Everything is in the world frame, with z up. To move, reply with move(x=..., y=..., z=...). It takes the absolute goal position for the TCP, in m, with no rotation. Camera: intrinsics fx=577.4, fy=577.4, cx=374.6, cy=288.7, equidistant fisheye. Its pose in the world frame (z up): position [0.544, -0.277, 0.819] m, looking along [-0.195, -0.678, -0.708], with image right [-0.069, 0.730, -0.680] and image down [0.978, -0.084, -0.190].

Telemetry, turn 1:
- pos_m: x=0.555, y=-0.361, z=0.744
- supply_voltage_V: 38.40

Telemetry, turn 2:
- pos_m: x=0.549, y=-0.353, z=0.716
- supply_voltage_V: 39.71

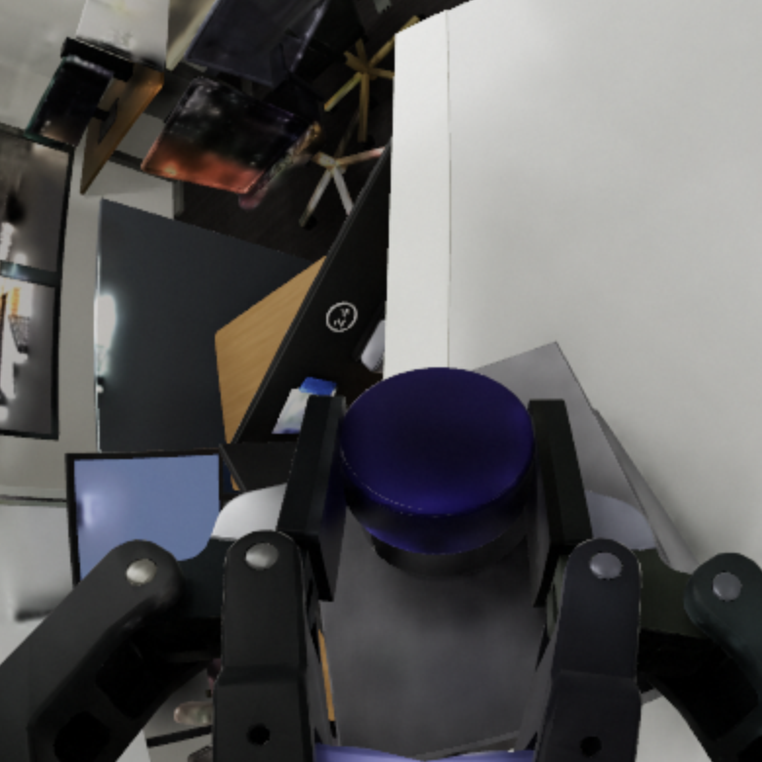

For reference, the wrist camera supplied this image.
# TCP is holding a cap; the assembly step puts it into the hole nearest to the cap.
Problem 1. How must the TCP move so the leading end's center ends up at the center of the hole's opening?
move(x=0.554, y=-0.355, z=0.709)

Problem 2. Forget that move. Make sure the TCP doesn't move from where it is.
move(x=0.549, y=-0.353, z=0.716)

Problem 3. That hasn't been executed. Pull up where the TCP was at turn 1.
x=0.555, y=-0.361, z=0.744
